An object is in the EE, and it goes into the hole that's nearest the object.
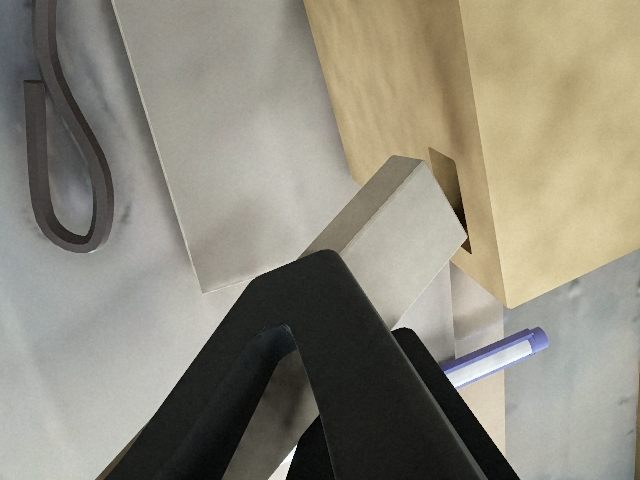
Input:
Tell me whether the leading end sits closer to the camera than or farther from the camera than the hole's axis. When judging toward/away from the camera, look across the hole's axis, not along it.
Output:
Closer

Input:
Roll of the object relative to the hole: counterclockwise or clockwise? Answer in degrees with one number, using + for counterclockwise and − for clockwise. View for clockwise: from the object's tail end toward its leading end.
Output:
0

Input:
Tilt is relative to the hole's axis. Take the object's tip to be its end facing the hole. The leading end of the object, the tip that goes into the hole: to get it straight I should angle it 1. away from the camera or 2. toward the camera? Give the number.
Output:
2

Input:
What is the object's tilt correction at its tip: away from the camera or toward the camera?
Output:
The tip needs 7° toward the camera.

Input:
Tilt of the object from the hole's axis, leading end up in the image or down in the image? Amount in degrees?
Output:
Up, 24°

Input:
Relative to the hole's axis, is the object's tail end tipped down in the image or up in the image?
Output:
Down

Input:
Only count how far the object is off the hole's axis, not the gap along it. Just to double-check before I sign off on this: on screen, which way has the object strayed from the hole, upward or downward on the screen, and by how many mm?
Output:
Upward, 2 mm

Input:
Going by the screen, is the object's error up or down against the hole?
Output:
The error is up on the screen.

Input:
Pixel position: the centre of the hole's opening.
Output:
(450, 200)

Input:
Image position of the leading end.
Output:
(431, 195)

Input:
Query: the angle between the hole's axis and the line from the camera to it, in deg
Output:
68°

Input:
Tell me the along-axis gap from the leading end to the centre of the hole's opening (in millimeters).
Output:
8 mm

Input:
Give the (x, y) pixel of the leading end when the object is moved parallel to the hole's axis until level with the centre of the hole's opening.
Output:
(471, 178)

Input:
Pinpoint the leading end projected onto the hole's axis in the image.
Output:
(414, 216)

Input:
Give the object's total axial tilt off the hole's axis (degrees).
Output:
25°
